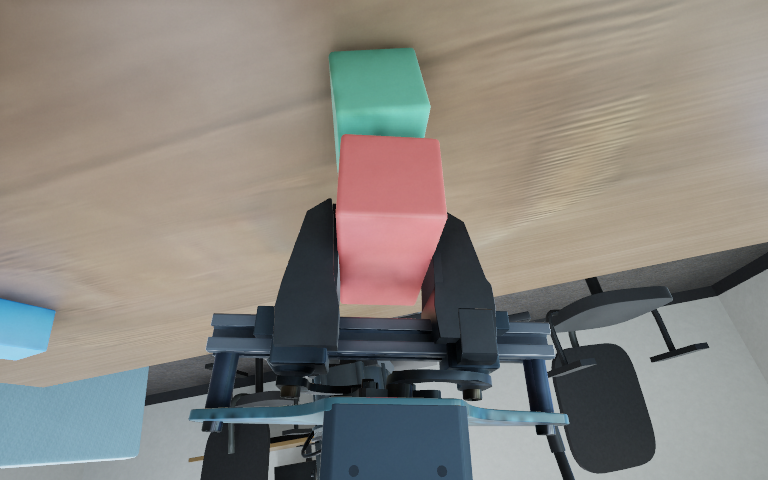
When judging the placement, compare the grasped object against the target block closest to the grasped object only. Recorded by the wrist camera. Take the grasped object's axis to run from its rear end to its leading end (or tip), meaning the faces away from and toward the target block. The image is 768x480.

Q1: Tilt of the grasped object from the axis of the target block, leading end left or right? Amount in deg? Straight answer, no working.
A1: 8° right
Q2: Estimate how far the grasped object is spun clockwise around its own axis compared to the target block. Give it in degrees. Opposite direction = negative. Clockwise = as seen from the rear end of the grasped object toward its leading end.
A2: +1
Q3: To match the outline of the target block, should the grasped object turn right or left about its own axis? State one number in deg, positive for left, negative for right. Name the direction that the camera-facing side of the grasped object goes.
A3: +1
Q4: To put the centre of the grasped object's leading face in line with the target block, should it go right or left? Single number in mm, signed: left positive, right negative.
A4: -0.7
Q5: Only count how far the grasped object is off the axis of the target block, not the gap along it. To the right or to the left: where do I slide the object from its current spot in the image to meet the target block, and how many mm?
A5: To the right, 0.7 mm
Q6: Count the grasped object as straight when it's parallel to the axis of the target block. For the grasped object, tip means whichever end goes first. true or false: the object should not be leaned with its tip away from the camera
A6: true
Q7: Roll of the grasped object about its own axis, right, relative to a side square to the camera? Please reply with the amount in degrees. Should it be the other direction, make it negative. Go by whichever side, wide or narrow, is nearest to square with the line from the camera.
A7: +4
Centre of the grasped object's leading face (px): (383,197)
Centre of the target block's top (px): (380,171)
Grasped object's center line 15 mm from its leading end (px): (383,232)
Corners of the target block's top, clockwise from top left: (335,113), (432,106), (410,211), (343,218)
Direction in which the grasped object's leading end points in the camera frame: [-0.01, -0.86, 0.52]
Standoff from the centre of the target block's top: 11.9 mm
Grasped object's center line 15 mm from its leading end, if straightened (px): (389,233)
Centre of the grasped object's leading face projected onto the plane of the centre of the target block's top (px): (378,170)
